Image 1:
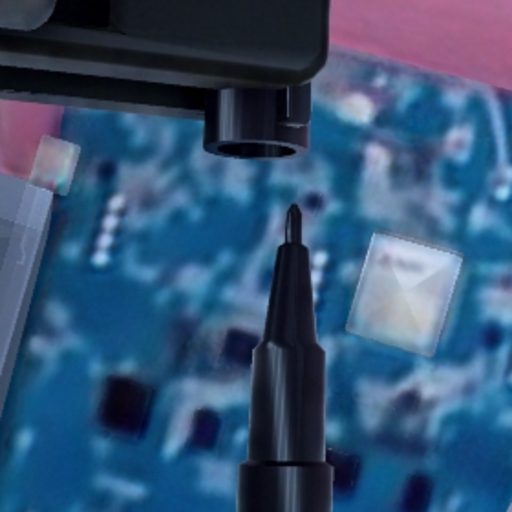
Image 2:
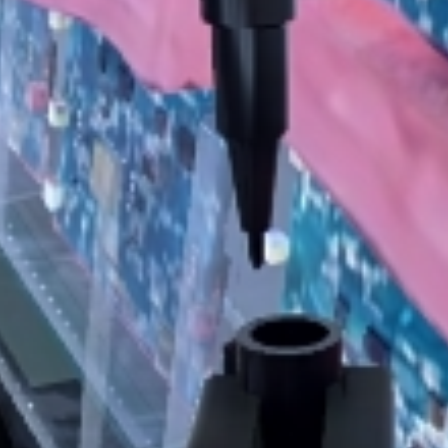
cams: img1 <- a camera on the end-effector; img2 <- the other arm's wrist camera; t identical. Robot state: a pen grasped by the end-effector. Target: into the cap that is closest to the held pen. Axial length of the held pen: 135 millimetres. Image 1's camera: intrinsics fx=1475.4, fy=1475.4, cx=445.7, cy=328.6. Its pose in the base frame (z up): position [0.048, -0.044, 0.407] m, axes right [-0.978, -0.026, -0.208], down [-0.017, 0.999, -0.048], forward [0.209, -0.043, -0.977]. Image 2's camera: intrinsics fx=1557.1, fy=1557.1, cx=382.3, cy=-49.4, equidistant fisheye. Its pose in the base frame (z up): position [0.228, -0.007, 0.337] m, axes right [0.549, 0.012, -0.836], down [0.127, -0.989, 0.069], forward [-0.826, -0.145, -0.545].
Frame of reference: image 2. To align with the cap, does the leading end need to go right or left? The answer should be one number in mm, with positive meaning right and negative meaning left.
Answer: +3.0
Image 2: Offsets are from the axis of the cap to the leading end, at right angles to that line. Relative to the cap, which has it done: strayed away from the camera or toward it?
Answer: away
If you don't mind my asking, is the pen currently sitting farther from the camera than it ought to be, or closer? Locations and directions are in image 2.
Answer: farther
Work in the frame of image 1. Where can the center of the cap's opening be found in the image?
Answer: (256, 149)
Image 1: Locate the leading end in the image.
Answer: (294, 204)
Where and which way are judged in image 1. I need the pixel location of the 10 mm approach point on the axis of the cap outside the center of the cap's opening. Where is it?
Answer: (252, 245)
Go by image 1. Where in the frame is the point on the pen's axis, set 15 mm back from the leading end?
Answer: (289, 351)
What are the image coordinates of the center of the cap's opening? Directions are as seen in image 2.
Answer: (289, 334)
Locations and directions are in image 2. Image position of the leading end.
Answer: (257, 269)
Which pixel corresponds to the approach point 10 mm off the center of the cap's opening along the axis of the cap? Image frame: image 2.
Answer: (286, 242)
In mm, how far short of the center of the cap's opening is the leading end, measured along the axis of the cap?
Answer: 5.9 mm
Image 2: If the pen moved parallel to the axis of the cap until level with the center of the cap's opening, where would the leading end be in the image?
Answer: (259, 321)
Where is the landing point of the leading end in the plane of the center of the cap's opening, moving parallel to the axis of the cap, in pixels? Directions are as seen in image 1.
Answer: (296, 147)
